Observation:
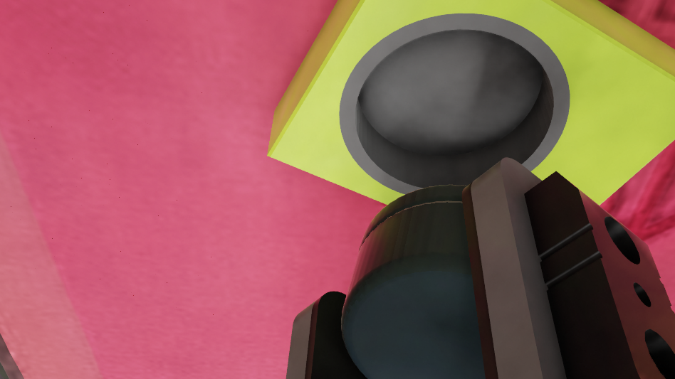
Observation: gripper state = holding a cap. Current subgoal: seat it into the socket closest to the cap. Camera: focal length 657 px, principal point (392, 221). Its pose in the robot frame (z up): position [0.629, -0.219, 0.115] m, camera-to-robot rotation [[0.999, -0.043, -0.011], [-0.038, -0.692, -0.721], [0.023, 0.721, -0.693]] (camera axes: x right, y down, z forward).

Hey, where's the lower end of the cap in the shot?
(458, 266)
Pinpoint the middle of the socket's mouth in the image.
(453, 118)
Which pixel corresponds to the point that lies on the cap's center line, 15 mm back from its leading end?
(448, 334)
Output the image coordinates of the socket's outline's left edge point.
(357, 132)
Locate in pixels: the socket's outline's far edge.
(462, 189)
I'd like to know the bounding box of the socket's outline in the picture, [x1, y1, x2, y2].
[355, 29, 553, 190]
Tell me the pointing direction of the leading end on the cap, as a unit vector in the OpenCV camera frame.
[0.17, -0.58, 0.79]
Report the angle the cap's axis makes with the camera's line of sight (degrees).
40 degrees
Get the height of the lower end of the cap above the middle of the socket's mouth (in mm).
28.1 mm
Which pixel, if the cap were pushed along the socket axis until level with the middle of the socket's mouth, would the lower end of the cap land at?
(444, 152)
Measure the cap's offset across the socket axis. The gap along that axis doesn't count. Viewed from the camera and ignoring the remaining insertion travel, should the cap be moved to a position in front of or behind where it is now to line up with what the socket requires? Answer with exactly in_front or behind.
in_front
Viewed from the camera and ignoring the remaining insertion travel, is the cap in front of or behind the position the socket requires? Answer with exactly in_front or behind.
behind
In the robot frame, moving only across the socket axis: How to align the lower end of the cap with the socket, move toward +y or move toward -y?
+y
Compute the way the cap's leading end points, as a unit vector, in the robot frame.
[0.19, -0.18, -0.97]
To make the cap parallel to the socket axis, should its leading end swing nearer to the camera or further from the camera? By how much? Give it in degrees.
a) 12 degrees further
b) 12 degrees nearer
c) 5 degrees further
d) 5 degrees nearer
b
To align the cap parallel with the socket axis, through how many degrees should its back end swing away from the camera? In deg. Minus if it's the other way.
12
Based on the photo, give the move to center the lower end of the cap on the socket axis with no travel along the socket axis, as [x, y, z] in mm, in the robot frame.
[1.6, 8.0, 0.0]
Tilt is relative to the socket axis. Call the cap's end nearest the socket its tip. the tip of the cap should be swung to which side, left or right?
left
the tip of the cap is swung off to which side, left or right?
right
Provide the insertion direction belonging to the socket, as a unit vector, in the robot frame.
[0.00, 0.00, -1.00]
